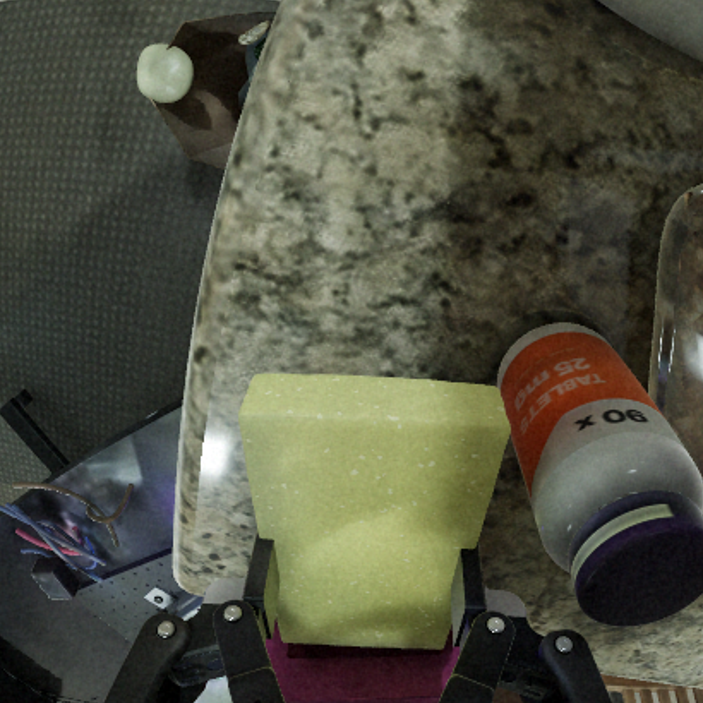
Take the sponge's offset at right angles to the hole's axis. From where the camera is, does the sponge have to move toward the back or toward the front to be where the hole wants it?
back
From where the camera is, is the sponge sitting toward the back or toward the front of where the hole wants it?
front
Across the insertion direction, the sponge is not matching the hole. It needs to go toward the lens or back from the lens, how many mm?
Back from the lens, 1.8 mm.
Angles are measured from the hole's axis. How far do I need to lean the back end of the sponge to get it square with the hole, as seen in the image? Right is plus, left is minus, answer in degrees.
-7°
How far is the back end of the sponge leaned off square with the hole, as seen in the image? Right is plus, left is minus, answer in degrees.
7°
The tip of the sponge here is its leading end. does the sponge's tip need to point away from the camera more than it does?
no
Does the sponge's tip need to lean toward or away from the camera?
It needs to lean toward the camera.
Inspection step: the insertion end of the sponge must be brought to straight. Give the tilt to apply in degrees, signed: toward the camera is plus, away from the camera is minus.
5°
